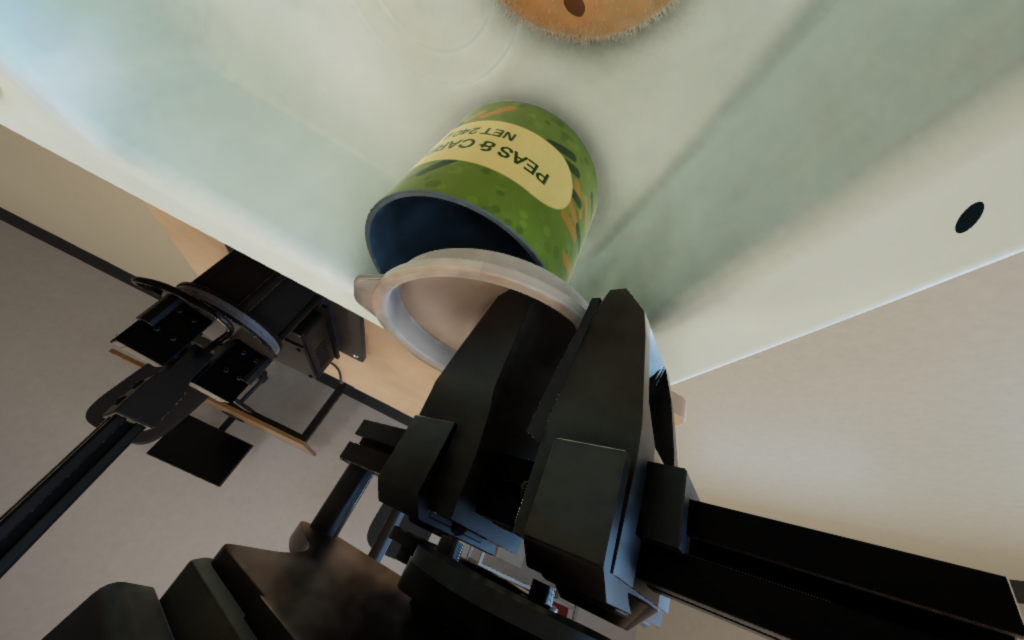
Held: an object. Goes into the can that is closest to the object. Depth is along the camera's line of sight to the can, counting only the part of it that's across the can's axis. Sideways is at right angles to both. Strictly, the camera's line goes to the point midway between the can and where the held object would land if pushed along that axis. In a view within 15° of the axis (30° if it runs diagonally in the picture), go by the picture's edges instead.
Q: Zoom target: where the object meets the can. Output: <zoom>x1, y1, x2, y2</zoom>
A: <zoom>390, 100, 930, 640</zoom>
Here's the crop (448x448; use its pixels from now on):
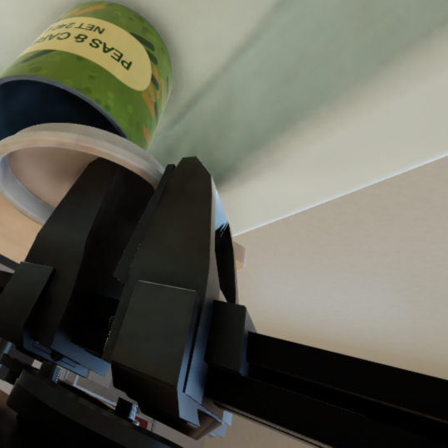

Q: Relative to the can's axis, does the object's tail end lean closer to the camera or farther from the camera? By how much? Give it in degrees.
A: farther, 1°
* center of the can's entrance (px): (55, 153)
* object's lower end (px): (88, 182)
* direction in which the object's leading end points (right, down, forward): [0.23, -0.82, 0.53]
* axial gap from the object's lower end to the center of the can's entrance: 7.0 mm
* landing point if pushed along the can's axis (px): (95, 168)
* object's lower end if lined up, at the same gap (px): (47, 166)
